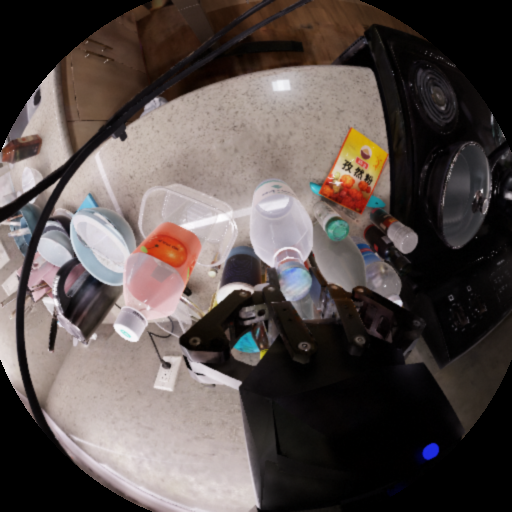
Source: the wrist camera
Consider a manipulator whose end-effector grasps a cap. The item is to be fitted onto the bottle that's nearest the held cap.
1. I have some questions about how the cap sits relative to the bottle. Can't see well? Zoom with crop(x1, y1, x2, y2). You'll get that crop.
crop(230, 220, 330, 320)
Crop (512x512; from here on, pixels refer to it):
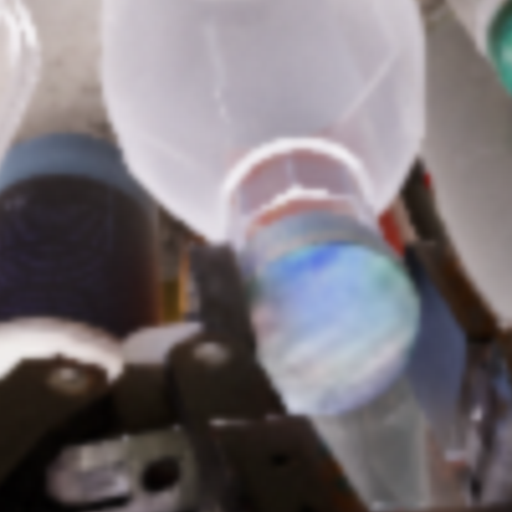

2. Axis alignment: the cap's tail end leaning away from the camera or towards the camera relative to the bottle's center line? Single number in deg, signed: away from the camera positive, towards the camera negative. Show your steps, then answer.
If it were straight, the cap would be seen about 40° from end-on
It's seen about 26° from end-on
Its tail end leans 40 - 26 = 14° towards the camera, so its leading end points away from the camera
Answer: -14

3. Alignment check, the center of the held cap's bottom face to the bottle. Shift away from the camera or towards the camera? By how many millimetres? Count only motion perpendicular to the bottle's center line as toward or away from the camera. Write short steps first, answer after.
Leading end at (313, 297), bottle at (306, 251)
Gap along the axis ≈ 6.0 mm
Pushed straight on, it lands at (309, 277)
Its miss has a component of 25.4 px away from the camera
Scale that way ≈ 4.36 px/mm
Offset = 25.4 / 4.36 = 5.8 mm
Answer: towards, 5.8 mm
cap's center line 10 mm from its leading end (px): (323, 322)
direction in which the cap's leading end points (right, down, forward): [0.00, -0.30, 0.95]
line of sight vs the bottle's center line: 38°
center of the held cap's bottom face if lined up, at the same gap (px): (310, 272)
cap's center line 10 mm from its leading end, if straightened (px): (321, 335)
